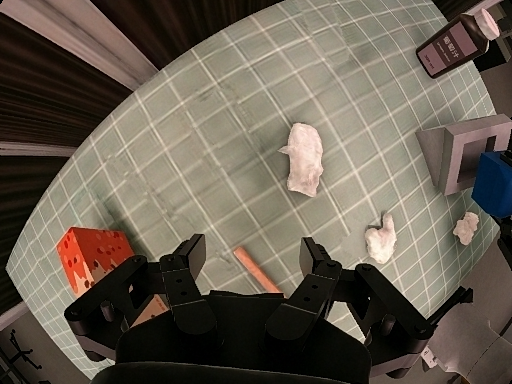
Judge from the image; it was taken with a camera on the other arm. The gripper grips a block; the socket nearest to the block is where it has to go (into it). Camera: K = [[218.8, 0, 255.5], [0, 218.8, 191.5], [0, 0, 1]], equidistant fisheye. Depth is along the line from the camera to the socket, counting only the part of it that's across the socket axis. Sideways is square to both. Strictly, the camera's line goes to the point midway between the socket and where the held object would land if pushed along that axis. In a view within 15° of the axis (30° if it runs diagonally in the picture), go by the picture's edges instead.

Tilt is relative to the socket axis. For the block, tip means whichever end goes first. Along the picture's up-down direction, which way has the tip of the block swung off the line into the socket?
Downward
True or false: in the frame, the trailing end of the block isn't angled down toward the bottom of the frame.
True
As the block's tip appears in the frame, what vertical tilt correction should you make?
Tip tilted up
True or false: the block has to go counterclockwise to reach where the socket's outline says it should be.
True.
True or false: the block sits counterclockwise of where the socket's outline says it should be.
False.
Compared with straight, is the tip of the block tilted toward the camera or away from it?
The tip is tilted 5° away from the camera.
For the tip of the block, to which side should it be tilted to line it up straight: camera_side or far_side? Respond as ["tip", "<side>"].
["tip", "camera_side"]
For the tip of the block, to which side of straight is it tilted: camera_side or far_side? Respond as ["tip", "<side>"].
["tip", "far_side"]
